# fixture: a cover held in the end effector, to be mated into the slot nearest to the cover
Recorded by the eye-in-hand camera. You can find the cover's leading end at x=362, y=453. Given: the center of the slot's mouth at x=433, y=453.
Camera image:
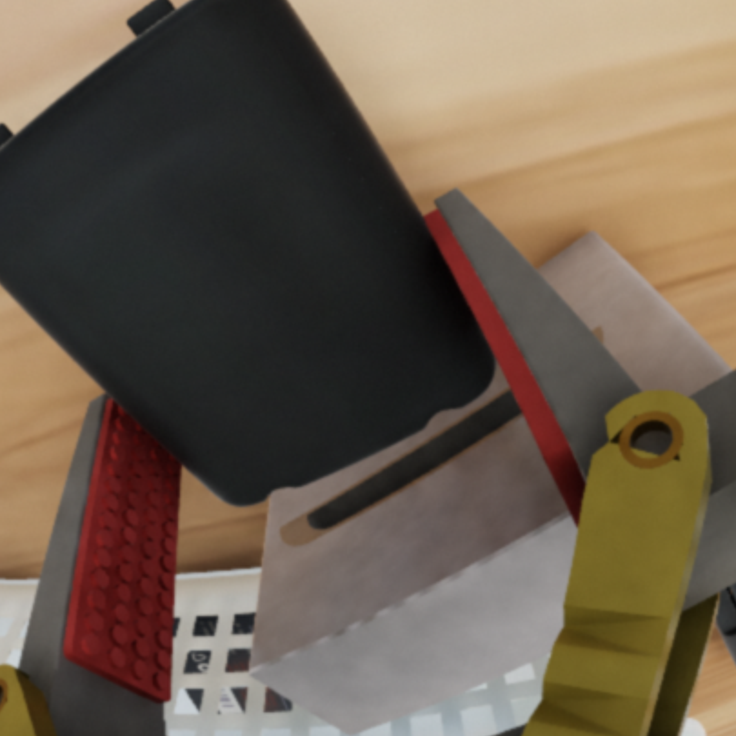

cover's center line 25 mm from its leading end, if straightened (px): x=281, y=370
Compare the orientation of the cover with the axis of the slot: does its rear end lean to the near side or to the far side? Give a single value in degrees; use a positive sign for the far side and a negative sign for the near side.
-11
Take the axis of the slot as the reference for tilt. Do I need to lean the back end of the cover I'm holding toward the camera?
No.
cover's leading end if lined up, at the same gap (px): x=406, y=423
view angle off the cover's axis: 49°
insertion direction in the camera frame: [0.65, 0.68, 0.34]
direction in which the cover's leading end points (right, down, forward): [0.54, 0.67, 0.51]
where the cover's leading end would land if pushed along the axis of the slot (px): x=390, y=481
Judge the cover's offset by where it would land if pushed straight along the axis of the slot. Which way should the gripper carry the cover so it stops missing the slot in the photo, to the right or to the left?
It should carry it to the right.
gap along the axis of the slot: 10 mm
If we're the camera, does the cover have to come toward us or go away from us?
toward us
